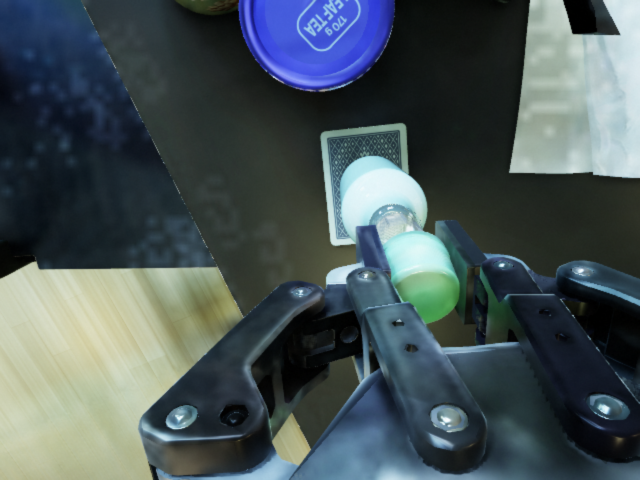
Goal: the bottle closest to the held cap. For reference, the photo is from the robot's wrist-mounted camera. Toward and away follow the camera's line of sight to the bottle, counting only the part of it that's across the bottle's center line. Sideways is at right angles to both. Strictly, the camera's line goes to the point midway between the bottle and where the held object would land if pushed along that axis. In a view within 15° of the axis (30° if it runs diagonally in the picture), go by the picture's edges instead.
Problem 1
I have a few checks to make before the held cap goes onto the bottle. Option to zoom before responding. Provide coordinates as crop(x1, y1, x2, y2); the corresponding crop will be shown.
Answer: crop(330, 160, 490, 320)
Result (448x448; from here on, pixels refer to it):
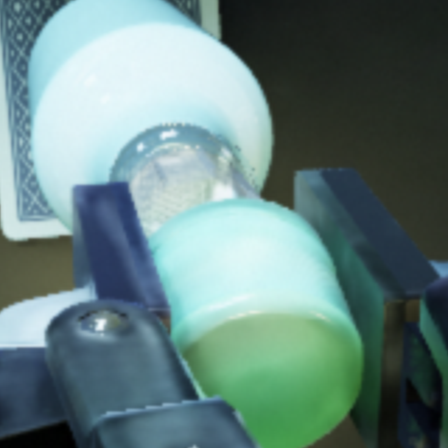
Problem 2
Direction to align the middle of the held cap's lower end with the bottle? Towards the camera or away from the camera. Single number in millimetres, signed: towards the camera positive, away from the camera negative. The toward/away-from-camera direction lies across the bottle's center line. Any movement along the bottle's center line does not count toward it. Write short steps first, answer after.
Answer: Leading end at x=227, y=282, bottle at x=199, y=235
Gap along the axis ≈ 28.6 mm
Pushed straight on, it lands at x=195, y=224
Its miss has a component of 11.4 px towards the camera
Scale that way ≈ 6.44 px/mm
Offset = 11.4 / 6.44 = 1.8 mm
Answer: -1.8
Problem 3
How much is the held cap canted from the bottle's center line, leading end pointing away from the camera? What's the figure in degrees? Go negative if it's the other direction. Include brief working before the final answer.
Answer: Leading end at x=227, y=282
20 mm back along its center line: x=259, y=383
If it were straight, that would be at x=256, y=337
The difference has a component of 46.2 px away from the camera
At about 8.28 px/mm, that's 46.2 / 8.28 = 5.6 mm
Its rear end leans asin(5.6 / 20) = 16° that way, so its leading end points towards the camera
Answer: -16
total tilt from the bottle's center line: 17°
